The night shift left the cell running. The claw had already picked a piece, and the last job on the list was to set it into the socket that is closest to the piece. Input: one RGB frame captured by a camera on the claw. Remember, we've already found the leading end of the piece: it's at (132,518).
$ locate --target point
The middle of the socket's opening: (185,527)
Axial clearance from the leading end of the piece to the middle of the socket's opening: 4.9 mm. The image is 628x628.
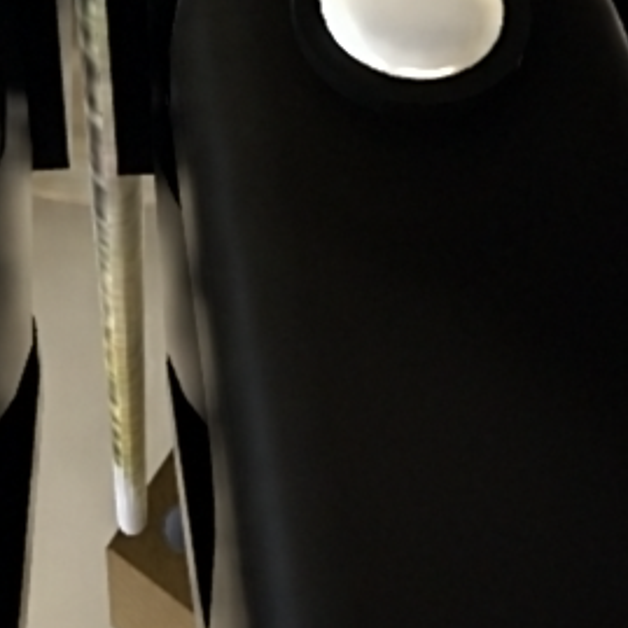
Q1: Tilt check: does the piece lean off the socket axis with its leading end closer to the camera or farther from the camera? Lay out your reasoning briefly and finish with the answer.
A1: Leading end at (132,518)
50 mm back along its center line: (127,399)
If it were straight, that would be at (128,373)
The difference has a component of 26.1 px closer to the camera
At about 7.96 px/mm, that's 26.1 / 7.96 = 3.3 mm
Its back end leans asin(3.3 / 50) = 4° that way, so its leading end points farther from the camera
Answer: farther
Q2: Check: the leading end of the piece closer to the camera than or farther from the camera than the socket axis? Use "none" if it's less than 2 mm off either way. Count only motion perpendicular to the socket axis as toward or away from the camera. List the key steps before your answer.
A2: Leading end at (132,518), socket at (185,527)
Gap along the axis ≈ 4.9 mm
Pushed straight in, it lands at (132,530)
Its miss has a component of 3.7 px closer to the camera
Scale that way ≈ 7.03 px/mm
Offset = 3.7 / 7.03 = 0.5 mm
Answer: none
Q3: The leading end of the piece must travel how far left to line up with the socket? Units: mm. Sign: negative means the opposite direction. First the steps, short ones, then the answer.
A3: Leading end at (132,518), socket at (185,527)
Gap along the axis ≈ 4.9 mm
Pushed straight in, it lands at (132,530)
Its miss has a component of 52.5 px left
Scale that way ≈ 6.47 px/mm
Offset = 52.5 / 6.47 = 8.1 mm
Answer: -8.1
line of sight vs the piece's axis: 15°
